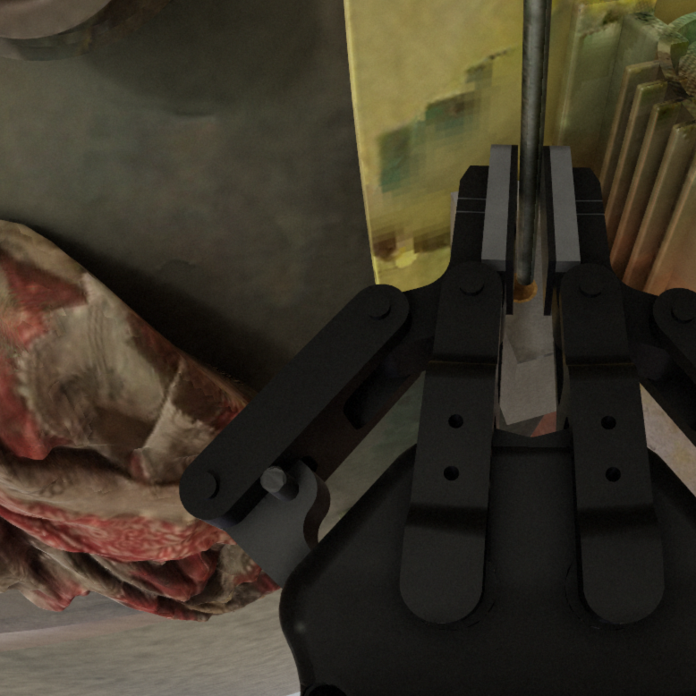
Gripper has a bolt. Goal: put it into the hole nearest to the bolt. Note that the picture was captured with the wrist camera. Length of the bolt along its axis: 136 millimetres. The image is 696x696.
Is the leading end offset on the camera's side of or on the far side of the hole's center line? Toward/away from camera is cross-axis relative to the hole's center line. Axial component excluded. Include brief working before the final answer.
Leading end at (525, 278), hole at (518, 287)
Gap along the axis ≈ 3.0 mm
Pushed straight in, it lands at (524, 284)
Its miss has a component of 4.4 px away from the camera
Scale that way ≈ 2.38 px/mm
Offset = 4.4 / 2.38 = 1.8 mm
=> far side
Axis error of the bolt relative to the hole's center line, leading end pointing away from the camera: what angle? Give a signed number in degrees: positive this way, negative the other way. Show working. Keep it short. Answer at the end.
If it were straight, the bolt would be seen about 39° from end-on
It's seen about 33° from end-on
Its tail end leans 39 - 33 = 6° towards the camera, so its leading end points away from the camera
=> +6
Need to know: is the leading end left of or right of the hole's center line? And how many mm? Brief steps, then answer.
Leading end at (525, 278), hole at (518, 287)
Gap along the axis ≈ 3.0 mm
Pushed straight in, it lands at (524, 284)
Its miss has a component of 5.3 px right
Scale that way ≈ 3.03 px/mm
Offset = 5.3 / 3.03 = 1.7 mm
=> right, 1.7 mm
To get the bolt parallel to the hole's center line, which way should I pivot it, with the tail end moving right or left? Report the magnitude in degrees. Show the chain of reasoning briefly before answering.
Leading end at (525, 278)
50 mm back along its center line: (530, 173)
If it were straight, that would be at (542, 161)
The difference has a component of 10.6 px left
At about 3.79 px/mm, that's 10.6 / 3.79 = 2.8 mm
Its tail end leans asin(2.8 / 50) = 3° that way, so its leading end points right
=> right, 3°
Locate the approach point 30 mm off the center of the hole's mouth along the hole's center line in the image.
(527, 225)
